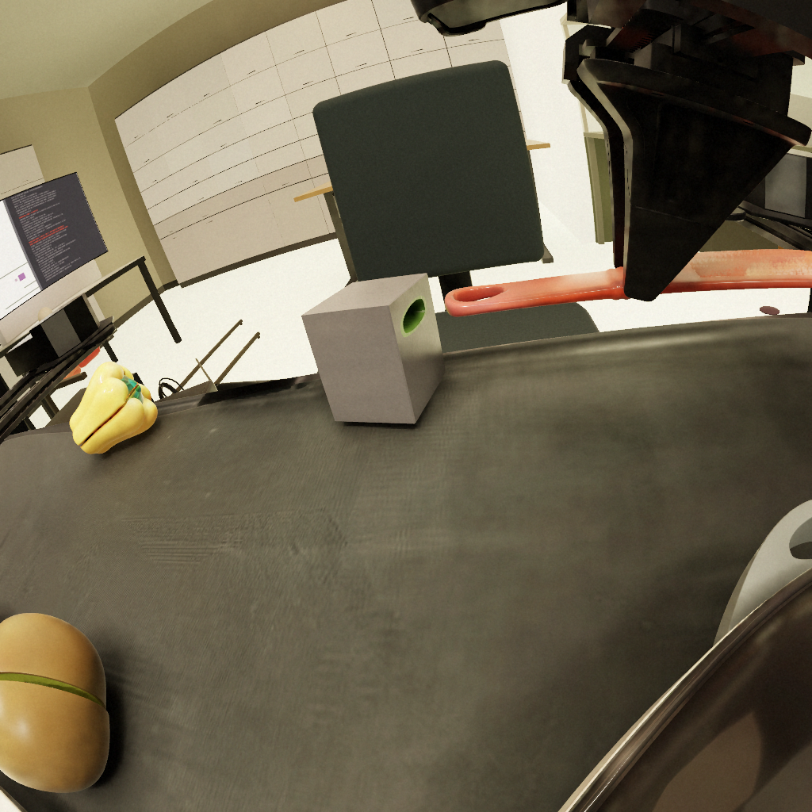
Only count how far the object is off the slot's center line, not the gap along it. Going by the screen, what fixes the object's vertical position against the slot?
Bring it lower

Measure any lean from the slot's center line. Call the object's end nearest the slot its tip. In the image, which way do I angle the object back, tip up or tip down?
Tip up
